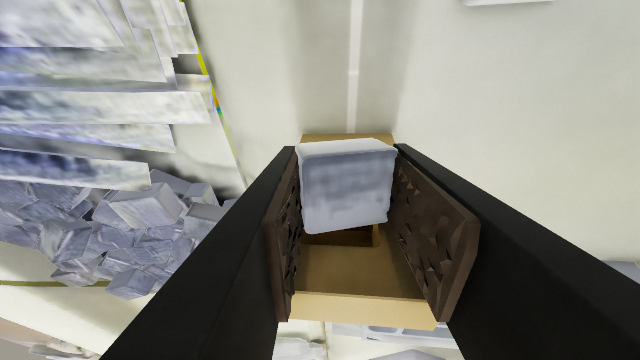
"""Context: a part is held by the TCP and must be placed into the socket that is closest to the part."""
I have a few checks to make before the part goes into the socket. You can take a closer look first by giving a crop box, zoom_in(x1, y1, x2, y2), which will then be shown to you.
zoom_in(220, 90, 430, 300)
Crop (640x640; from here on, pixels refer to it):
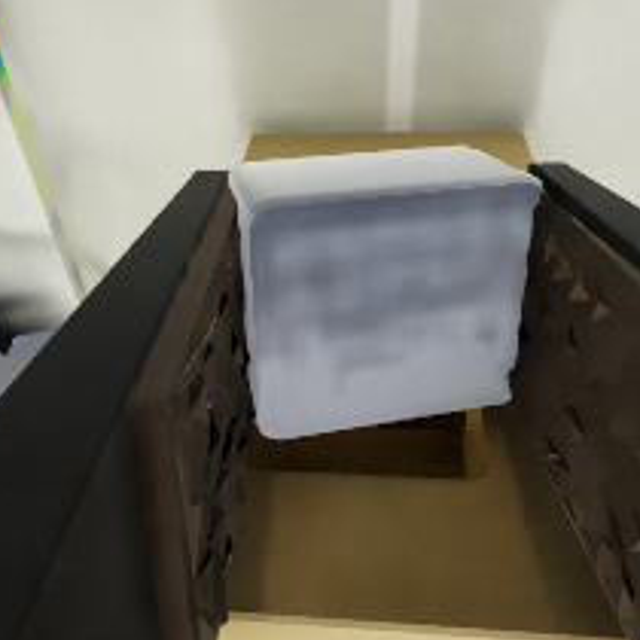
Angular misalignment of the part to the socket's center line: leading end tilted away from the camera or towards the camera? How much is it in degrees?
Towards, 15°
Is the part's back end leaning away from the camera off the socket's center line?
Yes
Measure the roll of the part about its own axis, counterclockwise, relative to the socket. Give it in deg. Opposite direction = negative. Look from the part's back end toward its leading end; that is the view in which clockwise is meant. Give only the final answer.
19
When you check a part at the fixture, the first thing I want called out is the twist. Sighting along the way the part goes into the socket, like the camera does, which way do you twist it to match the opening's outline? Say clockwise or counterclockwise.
clockwise
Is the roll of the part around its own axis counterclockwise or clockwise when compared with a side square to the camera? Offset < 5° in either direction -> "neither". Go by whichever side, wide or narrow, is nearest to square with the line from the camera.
Counterclockwise
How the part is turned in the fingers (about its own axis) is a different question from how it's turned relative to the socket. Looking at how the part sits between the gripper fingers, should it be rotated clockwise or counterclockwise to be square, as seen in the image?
Clockwise
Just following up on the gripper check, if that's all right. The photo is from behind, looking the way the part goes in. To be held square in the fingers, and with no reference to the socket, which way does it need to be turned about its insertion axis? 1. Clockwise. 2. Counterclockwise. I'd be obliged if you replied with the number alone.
1
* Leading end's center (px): (373, 385)
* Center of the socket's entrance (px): (347, 408)
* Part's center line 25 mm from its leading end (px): (377, 190)
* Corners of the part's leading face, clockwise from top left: (240, 367), (458, 336), (522, 405), (262, 449)
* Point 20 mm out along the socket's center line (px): (344, 290)
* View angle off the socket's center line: 39°
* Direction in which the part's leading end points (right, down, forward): [0.03, 0.92, 0.40]
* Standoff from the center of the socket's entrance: 4.6 mm
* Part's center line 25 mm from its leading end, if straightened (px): (377, 218)
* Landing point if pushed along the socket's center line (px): (373, 409)
